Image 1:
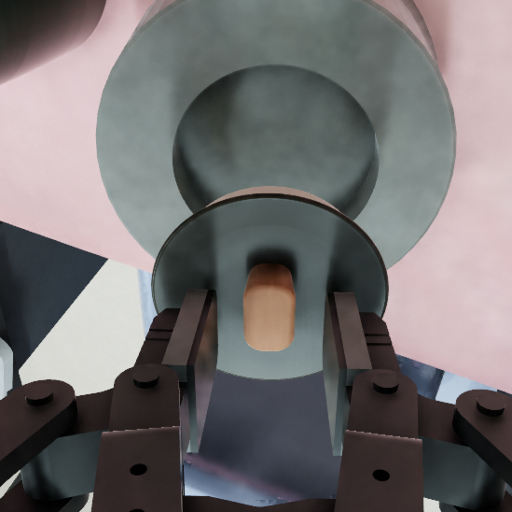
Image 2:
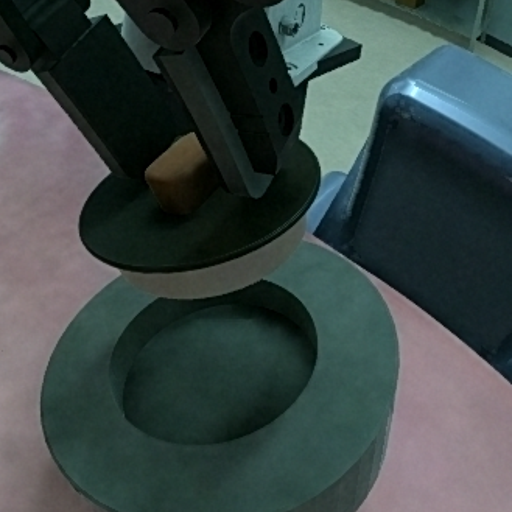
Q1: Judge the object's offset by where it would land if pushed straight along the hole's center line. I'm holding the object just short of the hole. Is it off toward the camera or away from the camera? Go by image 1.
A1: It's off away from the camera.

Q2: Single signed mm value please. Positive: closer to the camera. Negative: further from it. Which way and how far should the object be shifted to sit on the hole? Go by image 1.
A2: 13
